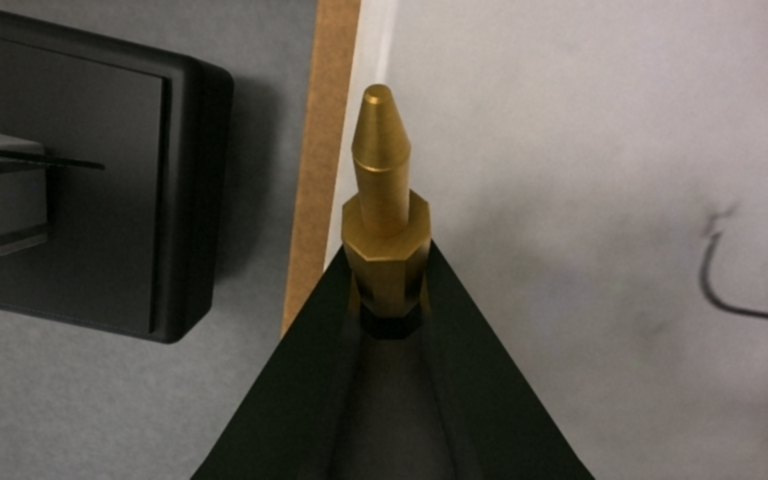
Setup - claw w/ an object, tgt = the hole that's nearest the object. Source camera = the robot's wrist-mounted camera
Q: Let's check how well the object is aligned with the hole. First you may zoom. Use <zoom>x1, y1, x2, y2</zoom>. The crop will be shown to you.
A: <zoom>210, 20, 610, 420</zoom>
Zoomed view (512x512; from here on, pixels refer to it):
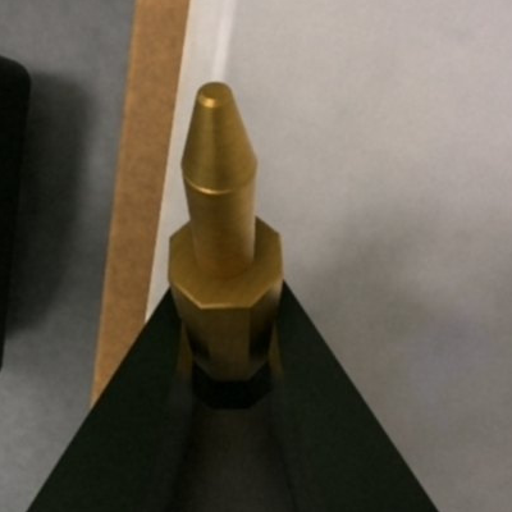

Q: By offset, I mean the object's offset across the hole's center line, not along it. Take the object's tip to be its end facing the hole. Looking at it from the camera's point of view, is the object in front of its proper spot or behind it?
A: behind

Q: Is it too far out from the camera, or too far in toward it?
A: Too far out from the camera, 3 mm.

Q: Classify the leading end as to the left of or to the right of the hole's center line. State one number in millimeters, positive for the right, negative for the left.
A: 0

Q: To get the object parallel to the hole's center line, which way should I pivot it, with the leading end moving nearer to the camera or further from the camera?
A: Nearer

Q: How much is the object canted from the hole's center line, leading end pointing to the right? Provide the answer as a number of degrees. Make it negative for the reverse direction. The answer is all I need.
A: +1

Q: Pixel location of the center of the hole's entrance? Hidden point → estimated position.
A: (230,375)

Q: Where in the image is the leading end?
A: (230,343)

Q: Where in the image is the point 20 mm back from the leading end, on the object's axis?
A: (227,287)

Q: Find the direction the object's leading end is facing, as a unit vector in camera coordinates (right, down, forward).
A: [0.04, 0.45, 0.89]

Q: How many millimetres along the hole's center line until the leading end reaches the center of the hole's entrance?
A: 4 mm

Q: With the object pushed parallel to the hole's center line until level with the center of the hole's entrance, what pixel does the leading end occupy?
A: (231,361)

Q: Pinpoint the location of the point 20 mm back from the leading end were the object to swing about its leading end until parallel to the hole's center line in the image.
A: (227,234)

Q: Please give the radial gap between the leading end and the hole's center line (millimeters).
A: 3
